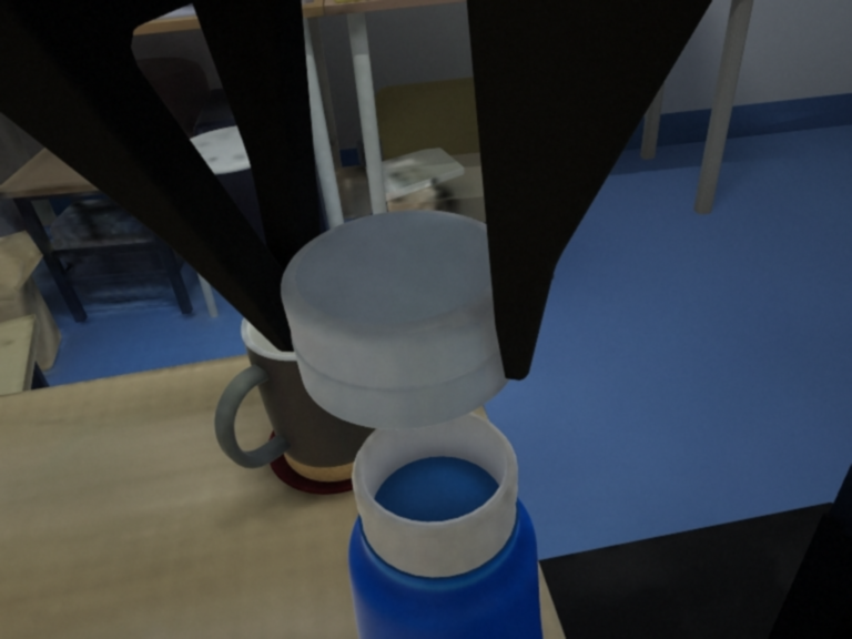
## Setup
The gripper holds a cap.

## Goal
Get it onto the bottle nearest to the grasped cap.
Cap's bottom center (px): [409, 352]
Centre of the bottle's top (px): [433, 461]
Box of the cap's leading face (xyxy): [301, 290, 519, 431]
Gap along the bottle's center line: 28.6 mm
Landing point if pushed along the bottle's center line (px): [421, 455]
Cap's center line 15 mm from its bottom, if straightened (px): [402, 285]
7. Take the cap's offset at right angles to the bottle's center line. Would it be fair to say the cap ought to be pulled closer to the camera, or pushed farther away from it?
pulled
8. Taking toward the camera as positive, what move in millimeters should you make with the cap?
2.1 mm
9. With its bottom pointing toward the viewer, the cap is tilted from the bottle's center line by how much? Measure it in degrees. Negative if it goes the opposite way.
-0.7
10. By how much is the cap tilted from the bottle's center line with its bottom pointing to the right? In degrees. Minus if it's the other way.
0.8
